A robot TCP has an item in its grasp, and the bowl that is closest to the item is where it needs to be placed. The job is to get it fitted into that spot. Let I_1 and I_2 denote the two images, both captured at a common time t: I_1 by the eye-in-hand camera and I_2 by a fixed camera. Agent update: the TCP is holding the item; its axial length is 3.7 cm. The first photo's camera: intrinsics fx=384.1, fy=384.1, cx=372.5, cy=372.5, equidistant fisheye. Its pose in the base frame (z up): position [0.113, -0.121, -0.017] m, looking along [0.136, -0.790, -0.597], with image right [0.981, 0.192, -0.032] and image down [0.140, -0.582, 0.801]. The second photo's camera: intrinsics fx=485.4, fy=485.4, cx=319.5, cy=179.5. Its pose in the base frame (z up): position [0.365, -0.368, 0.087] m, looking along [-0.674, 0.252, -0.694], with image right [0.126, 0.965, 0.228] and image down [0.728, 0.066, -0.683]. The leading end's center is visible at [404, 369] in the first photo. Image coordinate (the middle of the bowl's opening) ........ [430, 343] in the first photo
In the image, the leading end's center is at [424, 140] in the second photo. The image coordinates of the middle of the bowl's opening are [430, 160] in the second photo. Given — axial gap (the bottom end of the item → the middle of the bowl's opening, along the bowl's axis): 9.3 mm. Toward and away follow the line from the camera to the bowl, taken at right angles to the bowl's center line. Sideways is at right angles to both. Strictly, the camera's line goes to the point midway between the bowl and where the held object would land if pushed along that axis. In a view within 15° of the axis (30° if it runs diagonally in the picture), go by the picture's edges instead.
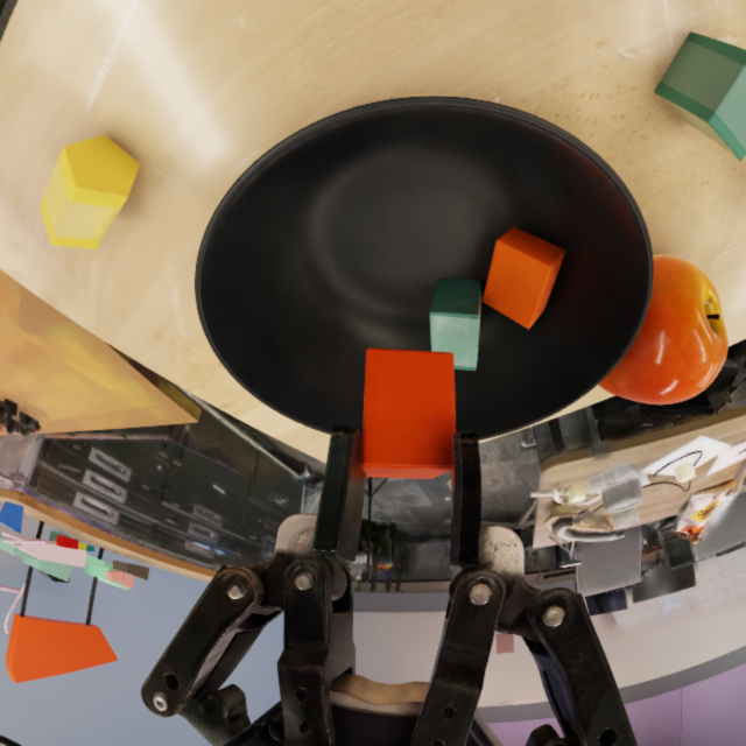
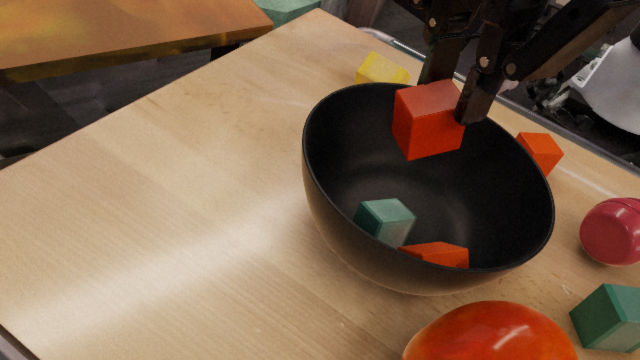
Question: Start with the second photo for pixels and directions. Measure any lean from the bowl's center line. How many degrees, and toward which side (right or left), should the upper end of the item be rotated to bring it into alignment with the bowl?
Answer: 12° to the right

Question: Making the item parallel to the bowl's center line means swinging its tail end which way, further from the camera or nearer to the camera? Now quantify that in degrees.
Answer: further, 11°

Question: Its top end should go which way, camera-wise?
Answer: Away from the camera.

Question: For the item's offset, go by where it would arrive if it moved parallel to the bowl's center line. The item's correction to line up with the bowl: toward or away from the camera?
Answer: Toward

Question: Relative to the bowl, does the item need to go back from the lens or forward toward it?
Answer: Forward toward the lens, 4 mm.

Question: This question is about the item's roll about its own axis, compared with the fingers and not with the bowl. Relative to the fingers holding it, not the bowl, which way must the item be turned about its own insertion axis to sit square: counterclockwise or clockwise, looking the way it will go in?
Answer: Counterclockwise

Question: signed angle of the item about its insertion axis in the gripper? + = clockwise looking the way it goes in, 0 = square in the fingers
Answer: +12°
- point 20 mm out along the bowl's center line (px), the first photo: [433, 389]
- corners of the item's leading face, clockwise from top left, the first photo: [366, 346], [454, 351], [433, 387], [364, 383]
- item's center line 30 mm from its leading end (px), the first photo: [402, 454]
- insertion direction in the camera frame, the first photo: [0.03, -0.80, 0.60]
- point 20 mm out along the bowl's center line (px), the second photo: [442, 137]
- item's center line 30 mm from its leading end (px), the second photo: [430, 105]
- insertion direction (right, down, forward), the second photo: [-0.23, 0.68, 0.69]
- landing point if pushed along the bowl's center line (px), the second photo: [419, 151]
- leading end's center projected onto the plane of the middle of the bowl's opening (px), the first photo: [404, 349]

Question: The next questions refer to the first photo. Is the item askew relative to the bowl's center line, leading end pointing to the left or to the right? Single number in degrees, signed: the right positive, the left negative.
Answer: +3

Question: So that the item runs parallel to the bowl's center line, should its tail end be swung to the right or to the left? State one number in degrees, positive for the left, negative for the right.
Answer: -3
